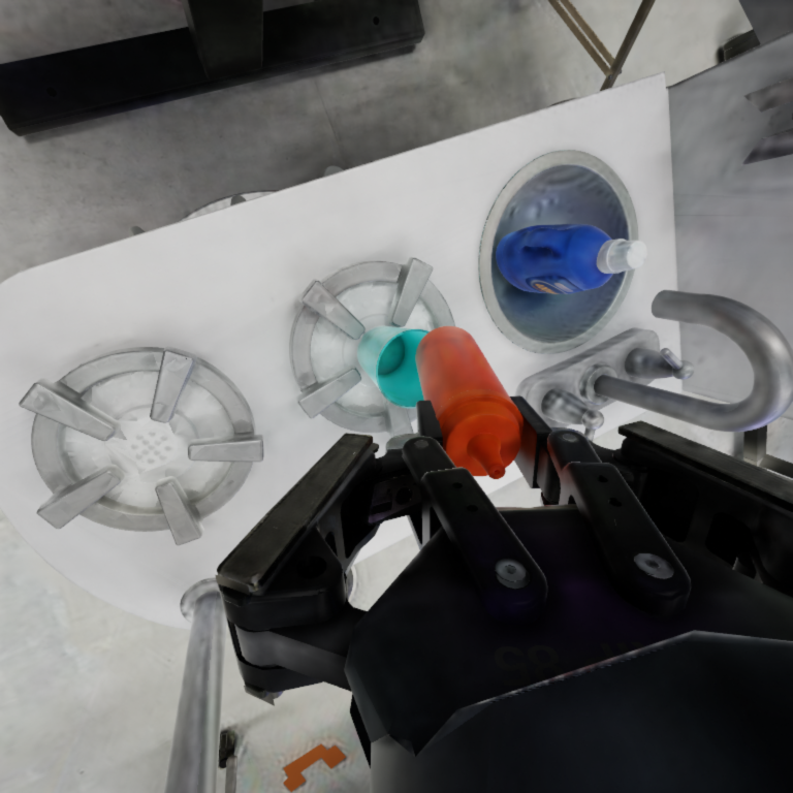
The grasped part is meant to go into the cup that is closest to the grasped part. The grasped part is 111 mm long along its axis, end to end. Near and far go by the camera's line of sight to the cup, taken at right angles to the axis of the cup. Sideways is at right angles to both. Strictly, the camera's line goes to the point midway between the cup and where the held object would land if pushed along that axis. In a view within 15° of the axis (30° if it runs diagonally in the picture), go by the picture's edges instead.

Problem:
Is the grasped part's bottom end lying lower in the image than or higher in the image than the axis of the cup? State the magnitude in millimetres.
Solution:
higher, 15.4 mm

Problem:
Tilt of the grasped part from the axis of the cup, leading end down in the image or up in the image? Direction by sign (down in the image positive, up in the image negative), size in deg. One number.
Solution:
-15

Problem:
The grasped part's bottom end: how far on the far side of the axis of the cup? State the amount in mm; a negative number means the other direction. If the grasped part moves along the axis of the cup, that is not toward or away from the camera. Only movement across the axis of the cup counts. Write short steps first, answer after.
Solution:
Leading end at [446, 355], cup at [414, 369]
Gap along the axis ≈ 15.7 mm
Pushed straight in, it lands at [435, 351]
Its miss has a component of 10.3 px away from the camera
Scale that way ≈ 1.49 px/mm
Offset = 10.3 / 1.49 = 6.9 mm
Answer: 6.9

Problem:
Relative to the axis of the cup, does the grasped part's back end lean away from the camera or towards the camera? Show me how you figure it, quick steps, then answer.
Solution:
Leading end at [446, 355]
50 mm back along its center line: [461, 391]
If it were straight, that would be at [494, 375]
The difference has a component of 18.2 px towards the camera
At about 1.85 px/mm, that's 18.2 / 1.85 = 9.8 mm
Its back end leans asin(9.8 / 50) = 11° that way, so its leading end points away from the camera
Answer: towards

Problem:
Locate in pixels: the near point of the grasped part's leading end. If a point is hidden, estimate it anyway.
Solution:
[419, 340]

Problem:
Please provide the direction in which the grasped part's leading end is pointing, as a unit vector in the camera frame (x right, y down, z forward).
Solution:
[-0.03, -0.42, 0.91]
